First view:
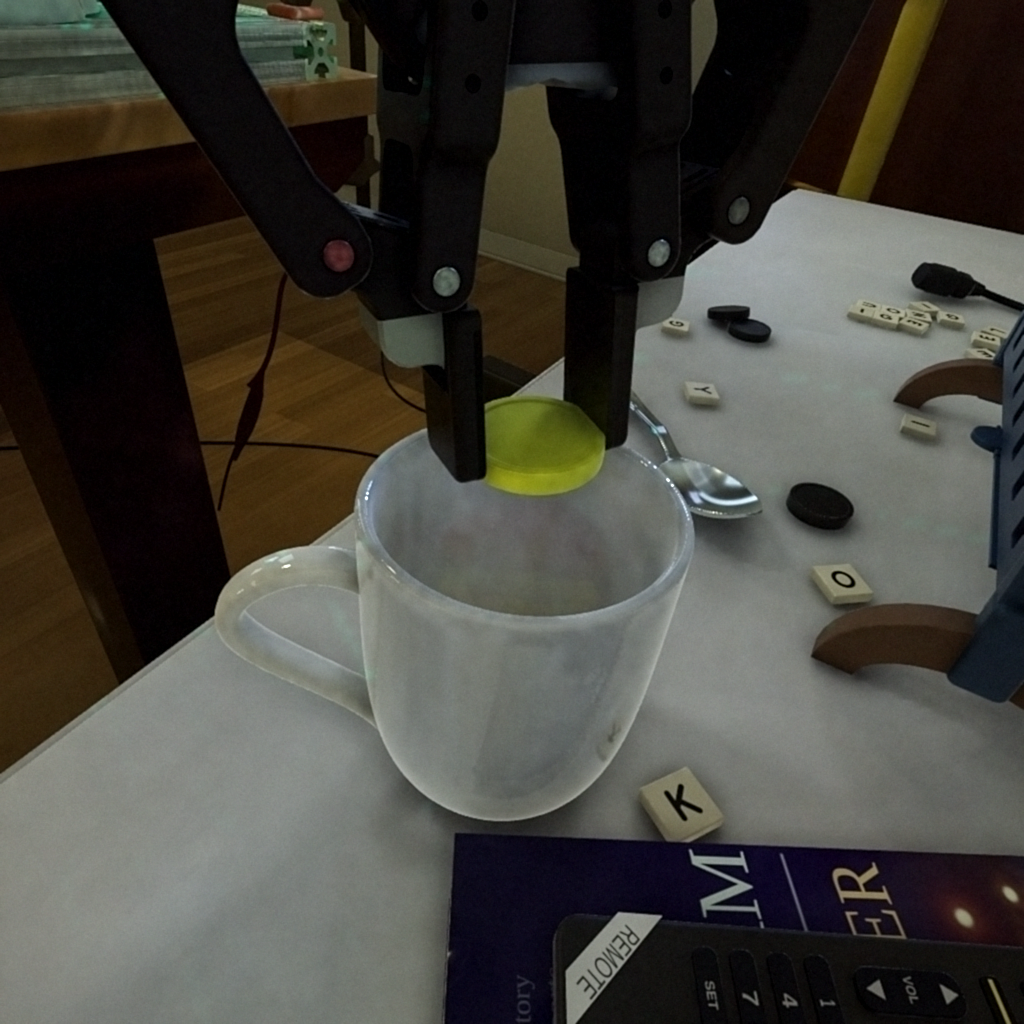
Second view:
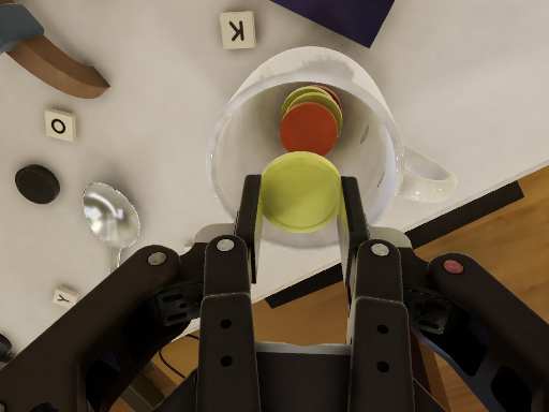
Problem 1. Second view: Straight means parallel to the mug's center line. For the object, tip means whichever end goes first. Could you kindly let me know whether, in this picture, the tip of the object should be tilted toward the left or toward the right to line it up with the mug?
The tip should be tilted toward the right.
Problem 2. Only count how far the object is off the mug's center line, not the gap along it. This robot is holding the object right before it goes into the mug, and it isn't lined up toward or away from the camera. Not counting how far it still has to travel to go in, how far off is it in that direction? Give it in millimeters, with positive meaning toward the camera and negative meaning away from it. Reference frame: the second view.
-1 mm
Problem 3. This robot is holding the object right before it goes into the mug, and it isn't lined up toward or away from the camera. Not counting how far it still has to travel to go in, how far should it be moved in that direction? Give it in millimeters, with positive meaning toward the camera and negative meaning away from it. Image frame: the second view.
+1 mm
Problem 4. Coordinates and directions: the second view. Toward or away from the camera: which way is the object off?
Away from the camera
